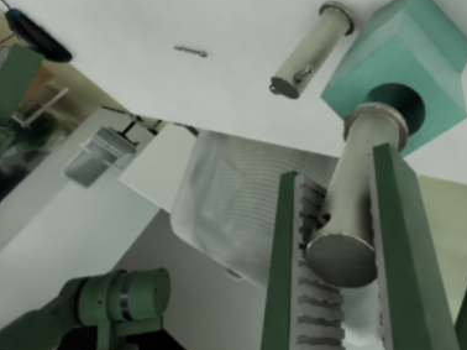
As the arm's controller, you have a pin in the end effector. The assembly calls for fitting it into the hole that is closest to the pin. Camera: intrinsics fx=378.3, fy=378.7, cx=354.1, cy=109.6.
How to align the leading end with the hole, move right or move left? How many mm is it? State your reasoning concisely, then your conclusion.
Leading end at (375, 130), hole at (393, 112)
Gap along the axis ≈ 18.4 mm
Pushed straight in, it lands at (380, 109)
Its miss has a component of 12.9 px left
Scale that way ≈ 2.27 px/mm
Offset = 12.9 / 2.27 = 5.7 mm
Answer: Right, 5.7 mm

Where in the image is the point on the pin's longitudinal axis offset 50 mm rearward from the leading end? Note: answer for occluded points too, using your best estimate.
(353, 218)

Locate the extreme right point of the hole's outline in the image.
(424, 118)

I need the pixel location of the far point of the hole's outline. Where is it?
(387, 138)

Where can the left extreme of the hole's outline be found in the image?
(361, 105)

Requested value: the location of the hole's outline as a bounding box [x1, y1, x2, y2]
[361, 82, 425, 139]

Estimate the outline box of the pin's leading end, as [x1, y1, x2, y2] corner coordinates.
[343, 101, 408, 157]

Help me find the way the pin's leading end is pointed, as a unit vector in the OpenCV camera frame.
[0.17, -0.45, 0.87]

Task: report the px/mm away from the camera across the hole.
2.0

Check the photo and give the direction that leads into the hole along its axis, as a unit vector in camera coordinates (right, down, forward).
[0.17, -0.46, 0.87]

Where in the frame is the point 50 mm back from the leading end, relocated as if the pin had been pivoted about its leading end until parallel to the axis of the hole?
(354, 219)
